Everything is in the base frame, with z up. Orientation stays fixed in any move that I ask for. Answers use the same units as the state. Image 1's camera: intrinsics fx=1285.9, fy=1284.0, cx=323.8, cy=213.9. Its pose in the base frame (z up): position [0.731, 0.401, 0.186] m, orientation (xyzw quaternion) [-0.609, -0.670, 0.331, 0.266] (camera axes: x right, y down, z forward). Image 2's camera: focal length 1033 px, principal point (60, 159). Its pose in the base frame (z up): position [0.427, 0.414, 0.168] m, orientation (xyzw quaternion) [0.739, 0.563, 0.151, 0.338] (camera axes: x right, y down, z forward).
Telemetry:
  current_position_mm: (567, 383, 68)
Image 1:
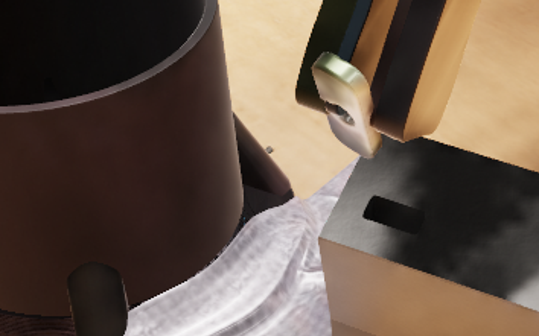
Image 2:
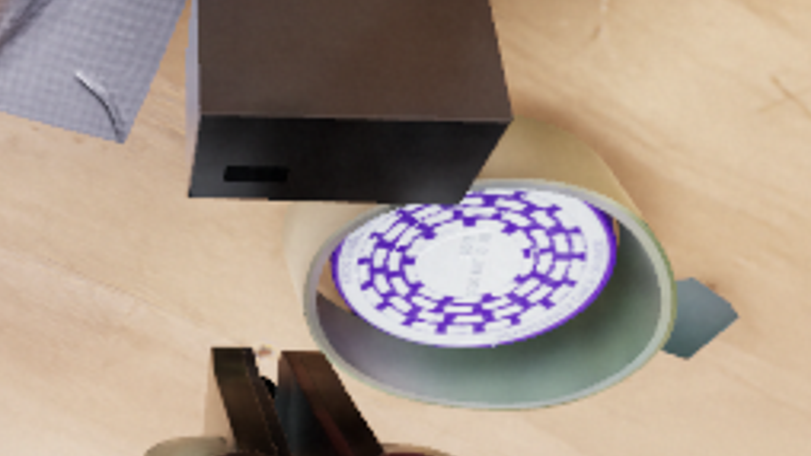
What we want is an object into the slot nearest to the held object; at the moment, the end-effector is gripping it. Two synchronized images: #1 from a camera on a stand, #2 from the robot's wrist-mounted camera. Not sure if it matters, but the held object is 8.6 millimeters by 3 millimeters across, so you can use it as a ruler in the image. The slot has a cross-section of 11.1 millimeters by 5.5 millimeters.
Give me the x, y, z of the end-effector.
(567, 383, 68)

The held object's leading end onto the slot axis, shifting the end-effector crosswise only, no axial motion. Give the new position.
(559, 387, 71)
